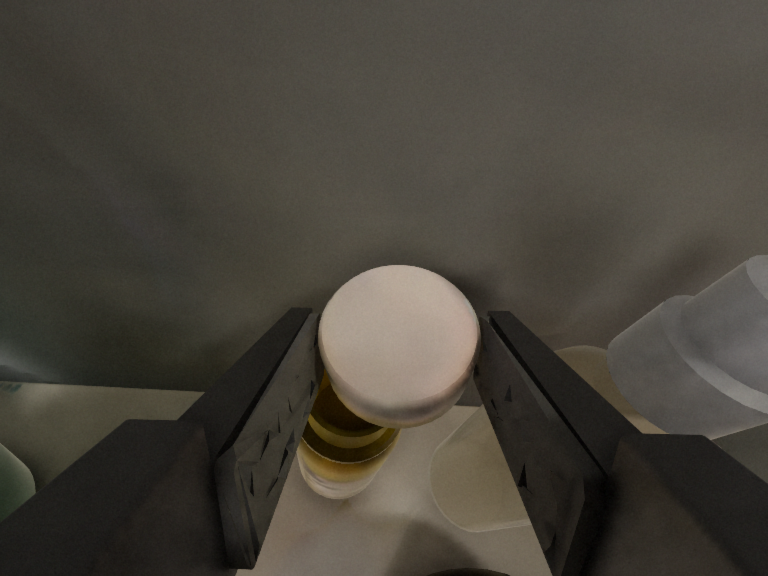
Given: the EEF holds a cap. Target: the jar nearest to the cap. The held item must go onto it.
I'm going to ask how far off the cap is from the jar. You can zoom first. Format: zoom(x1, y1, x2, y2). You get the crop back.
zoom(230, 260, 540, 570)
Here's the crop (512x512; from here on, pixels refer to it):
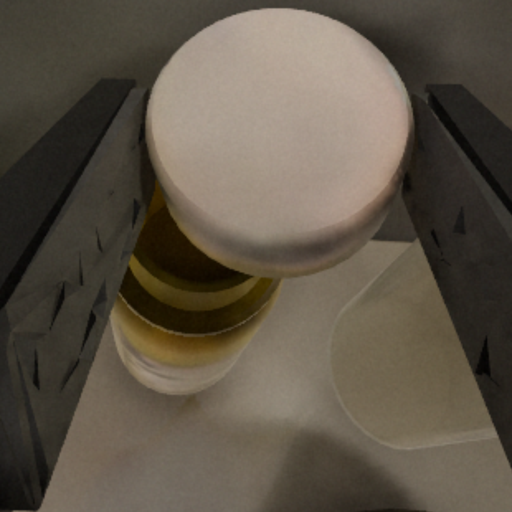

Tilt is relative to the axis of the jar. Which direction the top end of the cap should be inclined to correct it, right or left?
It should be inclined to the right.

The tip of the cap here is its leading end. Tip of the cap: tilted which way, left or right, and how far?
9° to the right

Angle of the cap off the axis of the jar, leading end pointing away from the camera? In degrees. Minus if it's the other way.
6

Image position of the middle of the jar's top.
(204, 206)

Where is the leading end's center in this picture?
(277, 157)

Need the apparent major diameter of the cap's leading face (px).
236 px

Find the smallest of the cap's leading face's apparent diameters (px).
219 px

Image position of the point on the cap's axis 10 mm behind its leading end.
(278, 121)

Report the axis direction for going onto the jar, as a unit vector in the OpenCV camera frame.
[-0.15, 0.63, 0.76]

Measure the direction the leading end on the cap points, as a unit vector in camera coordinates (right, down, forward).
[0.02, 0.59, 0.81]

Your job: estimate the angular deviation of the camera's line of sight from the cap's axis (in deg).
25°

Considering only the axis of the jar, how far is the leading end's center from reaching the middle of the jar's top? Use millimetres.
19 mm

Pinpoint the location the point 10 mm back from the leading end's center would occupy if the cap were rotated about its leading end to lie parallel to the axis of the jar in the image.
(292, 117)

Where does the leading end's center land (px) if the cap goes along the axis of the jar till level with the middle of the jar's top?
(255, 211)
